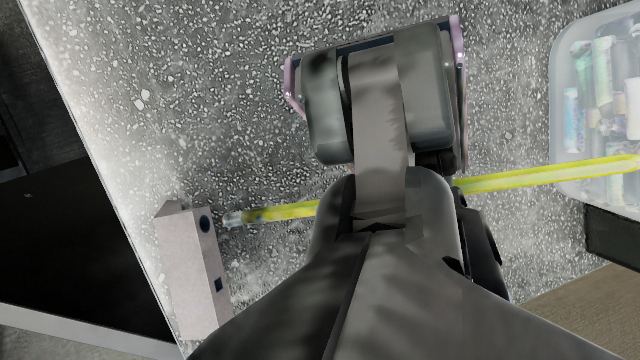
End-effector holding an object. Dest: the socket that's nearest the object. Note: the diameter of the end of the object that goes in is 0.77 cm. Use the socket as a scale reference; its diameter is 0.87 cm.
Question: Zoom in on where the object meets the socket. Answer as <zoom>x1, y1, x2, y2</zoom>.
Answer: <zoom>160, 180, 290, 310</zoom>
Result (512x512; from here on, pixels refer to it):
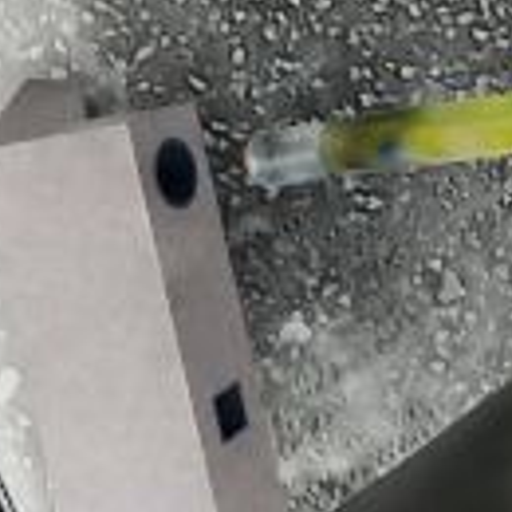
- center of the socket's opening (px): [176, 173]
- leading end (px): [256, 162]
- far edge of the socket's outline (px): [194, 170]
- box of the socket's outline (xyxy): [156, 142, 195, 204]
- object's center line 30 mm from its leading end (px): [466, 133]
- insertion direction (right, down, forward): [-0.94, 0.18, 0.29]
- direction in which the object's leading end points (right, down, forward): [-0.95, 0.15, 0.26]
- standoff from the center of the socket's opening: 16.1 mm
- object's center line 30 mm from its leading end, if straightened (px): [463, 127]
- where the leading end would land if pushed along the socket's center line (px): [152, 180]

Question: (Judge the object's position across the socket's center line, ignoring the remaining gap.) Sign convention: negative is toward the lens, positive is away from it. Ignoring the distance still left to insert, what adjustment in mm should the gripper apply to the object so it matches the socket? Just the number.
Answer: 5.5

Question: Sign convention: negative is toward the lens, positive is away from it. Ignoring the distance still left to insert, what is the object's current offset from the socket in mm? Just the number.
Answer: -5.5
